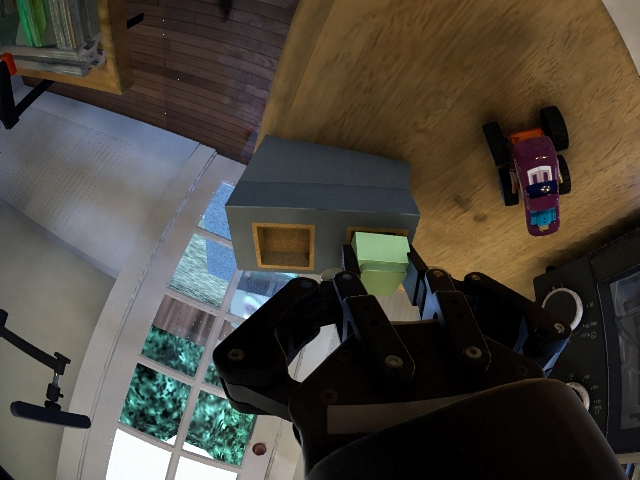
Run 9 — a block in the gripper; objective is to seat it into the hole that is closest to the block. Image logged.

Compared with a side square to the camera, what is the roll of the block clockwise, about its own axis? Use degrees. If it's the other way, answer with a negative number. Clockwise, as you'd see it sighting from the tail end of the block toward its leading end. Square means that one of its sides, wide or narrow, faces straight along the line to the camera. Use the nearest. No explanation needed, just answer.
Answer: 21
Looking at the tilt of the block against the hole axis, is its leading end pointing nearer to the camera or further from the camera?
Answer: nearer
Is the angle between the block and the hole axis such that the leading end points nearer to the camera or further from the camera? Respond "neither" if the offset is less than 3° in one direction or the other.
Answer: nearer
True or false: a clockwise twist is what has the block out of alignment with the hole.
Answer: True
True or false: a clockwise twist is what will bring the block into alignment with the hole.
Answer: False
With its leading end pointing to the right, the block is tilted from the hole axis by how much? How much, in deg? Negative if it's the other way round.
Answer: 2
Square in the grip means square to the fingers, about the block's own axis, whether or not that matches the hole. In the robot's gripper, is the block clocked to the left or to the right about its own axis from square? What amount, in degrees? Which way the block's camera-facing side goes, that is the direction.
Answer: right, 9°
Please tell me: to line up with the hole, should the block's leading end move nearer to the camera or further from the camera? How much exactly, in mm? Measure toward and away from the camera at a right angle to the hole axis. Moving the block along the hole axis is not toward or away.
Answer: further, 4.8 mm
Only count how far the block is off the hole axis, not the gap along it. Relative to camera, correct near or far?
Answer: Far
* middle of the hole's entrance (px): (374, 251)
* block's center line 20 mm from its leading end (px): (378, 278)
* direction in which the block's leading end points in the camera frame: [0.01, -0.77, 0.64]
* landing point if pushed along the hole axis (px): (373, 246)
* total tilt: 11°
